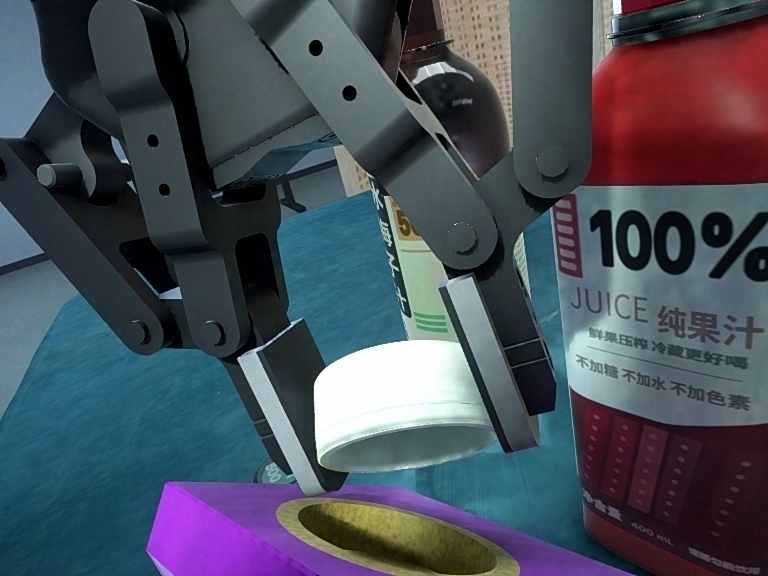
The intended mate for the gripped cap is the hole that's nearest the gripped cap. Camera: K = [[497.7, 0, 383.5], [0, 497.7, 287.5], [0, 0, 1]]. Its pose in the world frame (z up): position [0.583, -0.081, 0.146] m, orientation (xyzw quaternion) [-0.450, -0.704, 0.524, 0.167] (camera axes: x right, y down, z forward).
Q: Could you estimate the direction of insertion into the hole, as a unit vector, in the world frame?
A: [0.70, 0.00, -0.72]

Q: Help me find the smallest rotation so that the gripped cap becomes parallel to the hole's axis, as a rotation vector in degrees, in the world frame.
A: [-19, 5, -18]

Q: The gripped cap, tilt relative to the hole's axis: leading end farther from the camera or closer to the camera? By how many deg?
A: 18° closer

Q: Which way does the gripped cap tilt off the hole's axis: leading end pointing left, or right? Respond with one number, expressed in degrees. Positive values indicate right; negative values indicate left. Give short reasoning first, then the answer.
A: Leading end at (411, 451)
10 mm back along its center line: (405, 406)
If it were straight, that would be at (420, 404)
The difference has a component of 15.2 px left
At about 4.51 px/mm, that's 15.2 / 4.51 = 3.4 mm
Its back end leans asin(3.4 / 10) = 20° that way, so its leading end points right
Answer: 20

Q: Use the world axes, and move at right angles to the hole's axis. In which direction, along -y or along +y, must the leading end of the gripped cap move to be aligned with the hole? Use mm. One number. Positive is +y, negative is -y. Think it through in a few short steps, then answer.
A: Move right ≈ 0.0 mm, along [-0.36, 0.86, -0.35]
Move farther from the camera ≈ 0.0 mm, along [-0.62, -0.50, -0.60]
y: 0.0 × 0.86 + 0.0 × -0.5 = 0.0 mm
Answer: 0.0

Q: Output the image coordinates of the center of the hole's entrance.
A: (396, 533)

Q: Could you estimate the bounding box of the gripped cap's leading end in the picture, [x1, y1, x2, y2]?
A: [317, 422, 505, 473]

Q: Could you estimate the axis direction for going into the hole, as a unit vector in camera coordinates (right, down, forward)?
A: [-0.21, 0.96, -0.21]

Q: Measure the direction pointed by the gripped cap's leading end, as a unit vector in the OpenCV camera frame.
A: [0.13, 0.85, -0.51]

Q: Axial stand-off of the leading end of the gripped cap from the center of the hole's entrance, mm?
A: 16.7 mm

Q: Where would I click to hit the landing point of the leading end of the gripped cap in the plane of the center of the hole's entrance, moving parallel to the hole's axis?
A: (396, 533)
